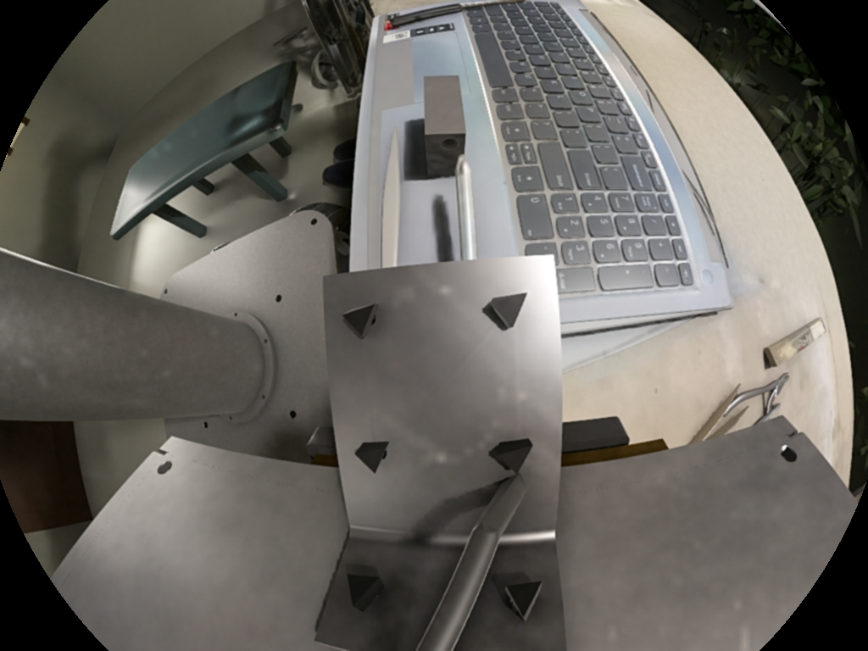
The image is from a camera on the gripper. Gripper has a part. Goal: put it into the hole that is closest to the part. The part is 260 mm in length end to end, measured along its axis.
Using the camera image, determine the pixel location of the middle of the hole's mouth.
(449, 144)

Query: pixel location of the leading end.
(461, 154)

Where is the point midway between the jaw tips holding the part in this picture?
(472, 342)

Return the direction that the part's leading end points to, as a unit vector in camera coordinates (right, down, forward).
[-0.04, -1.00, -0.02]

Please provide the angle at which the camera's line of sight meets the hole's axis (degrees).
48°

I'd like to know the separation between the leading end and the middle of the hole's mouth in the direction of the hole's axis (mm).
12 mm

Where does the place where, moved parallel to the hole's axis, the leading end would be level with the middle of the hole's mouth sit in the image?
(460, 137)

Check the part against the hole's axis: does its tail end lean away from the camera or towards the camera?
away

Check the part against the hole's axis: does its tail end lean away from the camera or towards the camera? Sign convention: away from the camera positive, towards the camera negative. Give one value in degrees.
11

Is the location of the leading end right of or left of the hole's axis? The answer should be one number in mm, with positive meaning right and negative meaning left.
6

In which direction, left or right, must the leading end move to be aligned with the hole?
left

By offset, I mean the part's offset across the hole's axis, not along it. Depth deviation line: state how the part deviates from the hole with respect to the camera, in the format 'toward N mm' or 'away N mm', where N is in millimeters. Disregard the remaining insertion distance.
toward 5 mm

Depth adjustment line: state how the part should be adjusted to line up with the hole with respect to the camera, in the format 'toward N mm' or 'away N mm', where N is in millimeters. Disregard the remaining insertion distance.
away 5 mm

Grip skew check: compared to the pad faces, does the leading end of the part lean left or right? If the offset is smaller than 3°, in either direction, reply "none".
none

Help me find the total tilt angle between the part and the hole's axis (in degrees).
11°
